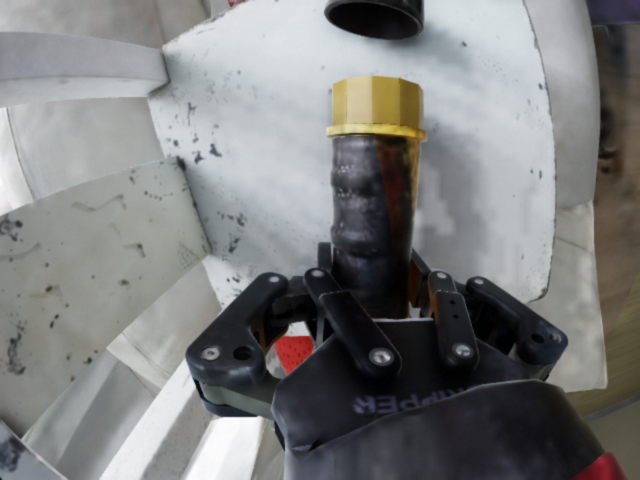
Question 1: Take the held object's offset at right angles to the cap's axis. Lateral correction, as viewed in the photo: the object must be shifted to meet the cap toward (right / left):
Left
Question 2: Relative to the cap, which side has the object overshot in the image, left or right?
Right
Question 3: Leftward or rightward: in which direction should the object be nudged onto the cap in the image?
Leftward
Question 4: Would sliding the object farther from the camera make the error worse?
No
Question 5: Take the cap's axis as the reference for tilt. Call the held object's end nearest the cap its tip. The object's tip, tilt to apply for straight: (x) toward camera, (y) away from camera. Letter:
x
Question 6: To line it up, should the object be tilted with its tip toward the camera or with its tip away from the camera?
Tilt it 5° with its tip toward the camera.
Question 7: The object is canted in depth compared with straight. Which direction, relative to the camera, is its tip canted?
Away from the camera
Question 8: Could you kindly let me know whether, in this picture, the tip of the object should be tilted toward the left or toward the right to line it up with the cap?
The tip should be tilted toward the right.
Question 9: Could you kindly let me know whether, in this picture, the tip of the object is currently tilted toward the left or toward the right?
The tip is tilted toward the left.
